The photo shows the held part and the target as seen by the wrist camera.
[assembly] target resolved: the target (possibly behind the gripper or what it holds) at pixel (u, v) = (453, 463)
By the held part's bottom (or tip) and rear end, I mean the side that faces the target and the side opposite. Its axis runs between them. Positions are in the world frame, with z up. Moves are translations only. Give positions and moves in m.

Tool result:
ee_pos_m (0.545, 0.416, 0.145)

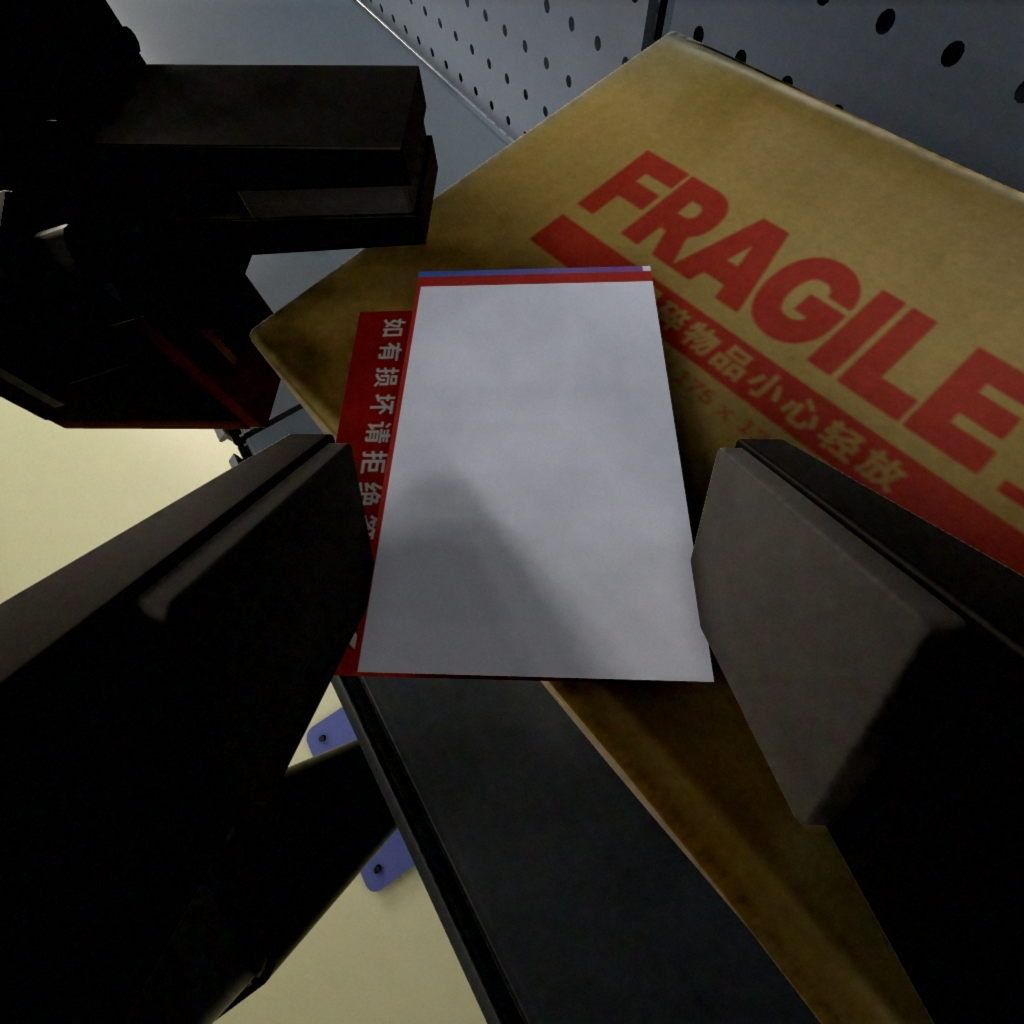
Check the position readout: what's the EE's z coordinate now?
0.145 m
